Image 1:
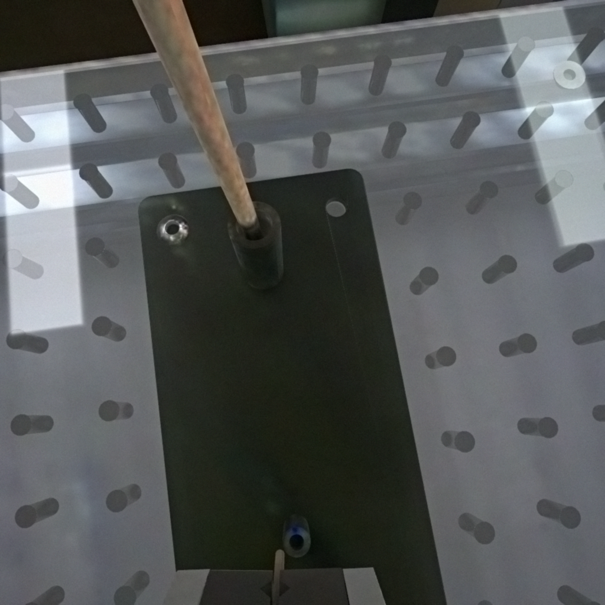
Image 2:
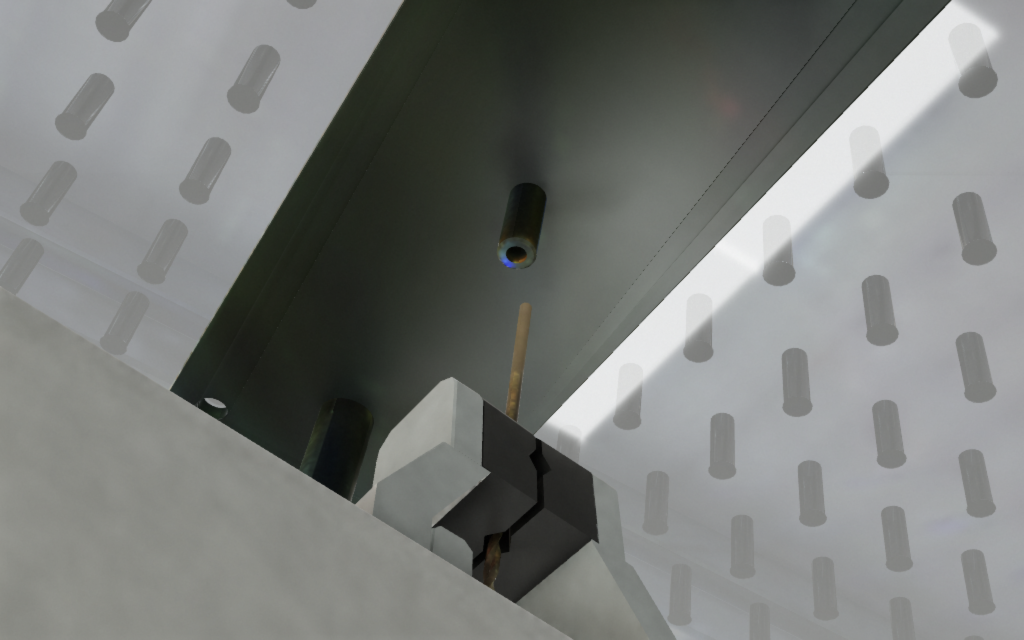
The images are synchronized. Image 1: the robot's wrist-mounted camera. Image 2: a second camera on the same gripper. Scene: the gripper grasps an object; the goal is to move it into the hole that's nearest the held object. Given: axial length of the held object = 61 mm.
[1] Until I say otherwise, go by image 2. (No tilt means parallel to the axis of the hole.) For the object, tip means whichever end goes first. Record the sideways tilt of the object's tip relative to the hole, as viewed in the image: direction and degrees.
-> Left, 2°
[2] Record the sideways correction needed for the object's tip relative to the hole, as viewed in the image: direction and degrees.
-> Right, 2°
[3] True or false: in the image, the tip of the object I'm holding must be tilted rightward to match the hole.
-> True
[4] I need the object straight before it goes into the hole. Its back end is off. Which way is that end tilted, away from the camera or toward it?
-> Toward the camera.
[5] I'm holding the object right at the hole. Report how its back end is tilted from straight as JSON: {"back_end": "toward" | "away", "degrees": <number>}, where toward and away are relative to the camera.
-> {"back_end": "toward", "degrees": 3}
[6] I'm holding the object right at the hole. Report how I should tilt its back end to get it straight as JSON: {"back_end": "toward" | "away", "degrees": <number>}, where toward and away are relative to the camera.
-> {"back_end": "away", "degrees": 3}
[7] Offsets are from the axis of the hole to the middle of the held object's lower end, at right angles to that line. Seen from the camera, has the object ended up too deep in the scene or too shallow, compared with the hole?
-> Too deep
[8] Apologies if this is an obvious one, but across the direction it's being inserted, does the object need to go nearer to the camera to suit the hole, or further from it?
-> nearer
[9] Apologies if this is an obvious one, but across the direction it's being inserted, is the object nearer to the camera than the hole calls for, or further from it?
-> further
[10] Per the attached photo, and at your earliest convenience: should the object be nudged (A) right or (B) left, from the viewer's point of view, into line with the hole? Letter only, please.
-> B
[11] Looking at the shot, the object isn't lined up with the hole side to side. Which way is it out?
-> Right
